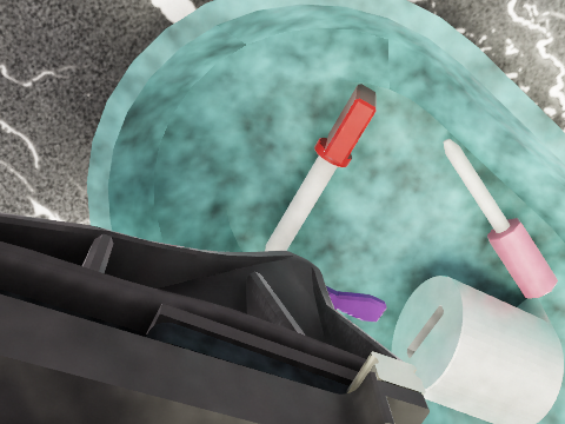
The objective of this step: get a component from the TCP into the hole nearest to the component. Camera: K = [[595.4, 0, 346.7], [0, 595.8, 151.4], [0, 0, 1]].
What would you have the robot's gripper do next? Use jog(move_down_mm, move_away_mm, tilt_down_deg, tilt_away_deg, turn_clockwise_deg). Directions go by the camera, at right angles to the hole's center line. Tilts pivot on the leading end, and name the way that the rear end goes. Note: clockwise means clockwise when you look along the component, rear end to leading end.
jog(-6.1, 3.0, 2, 0, 3)
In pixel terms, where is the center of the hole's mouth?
(424, 331)
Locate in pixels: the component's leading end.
(369, 329)
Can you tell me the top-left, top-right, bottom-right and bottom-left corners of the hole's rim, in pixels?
(440, 303), (444, 312), (409, 359), (405, 350)
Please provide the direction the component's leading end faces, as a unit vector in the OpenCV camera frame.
[0.83, 0.46, 0.31]
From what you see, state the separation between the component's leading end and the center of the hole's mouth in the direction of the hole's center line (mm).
23 mm
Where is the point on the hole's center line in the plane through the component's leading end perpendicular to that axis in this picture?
(372, 310)
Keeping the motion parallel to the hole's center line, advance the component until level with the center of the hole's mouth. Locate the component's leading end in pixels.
(423, 350)
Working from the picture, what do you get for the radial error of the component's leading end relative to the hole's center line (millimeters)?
7 mm
